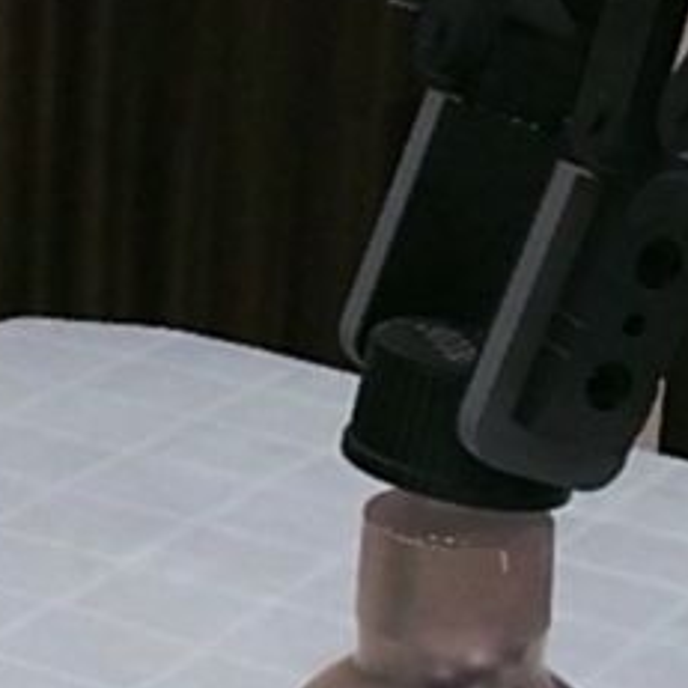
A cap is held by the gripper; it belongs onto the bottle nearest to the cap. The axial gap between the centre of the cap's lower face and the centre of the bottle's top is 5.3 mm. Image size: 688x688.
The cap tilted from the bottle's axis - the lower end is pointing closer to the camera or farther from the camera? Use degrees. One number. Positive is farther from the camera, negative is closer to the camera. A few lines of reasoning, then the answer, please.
Lower end at (455, 472)
10 mm back along its center line: (472, 399)
If it were straight, that would be at (461, 399)
The difference has a component of 2.0 px farther from the camera
At about 2.51 px/mm, that's 2.0 / 2.51 = 0.8 mm
Its top leans asin(0.8 / 10) = 5° that way, so its lower end points closer to the camera
=> -5
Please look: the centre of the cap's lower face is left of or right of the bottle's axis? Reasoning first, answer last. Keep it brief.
Lower end at (455, 472), bottle at (459, 516)
Gap along the axis ≈ 5.3 mm
Pushed straight on, it lands at (452, 511)
Its miss has a component of 7.1 px left
Scale that way ≈ 7.76 px/mm
Offset = 7.1 / 7.76 = 0.9 mm
=> Left
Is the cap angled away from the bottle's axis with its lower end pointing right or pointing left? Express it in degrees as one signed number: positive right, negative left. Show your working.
Lower end at (455, 472)
10 mm back along its center line: (472, 399)
If it were straight, that would be at (461, 399)
The difference has a component of 11.1 px right
At about 7.83 px/mm, that's 11.1 / 7.83 = 1.4 mm
Its top leans asin(1.4 / 10) = 8° that way, so its lower end points left
=> -8
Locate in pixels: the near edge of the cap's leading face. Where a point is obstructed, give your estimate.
(454, 505)
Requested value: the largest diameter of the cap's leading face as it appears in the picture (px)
237 px
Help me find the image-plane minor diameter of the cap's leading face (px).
62 px
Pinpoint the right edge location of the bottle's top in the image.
(556, 524)
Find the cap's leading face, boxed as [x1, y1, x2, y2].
[340, 433, 571, 514]
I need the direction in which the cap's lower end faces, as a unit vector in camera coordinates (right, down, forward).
[-0.21, 0.94, 0.26]
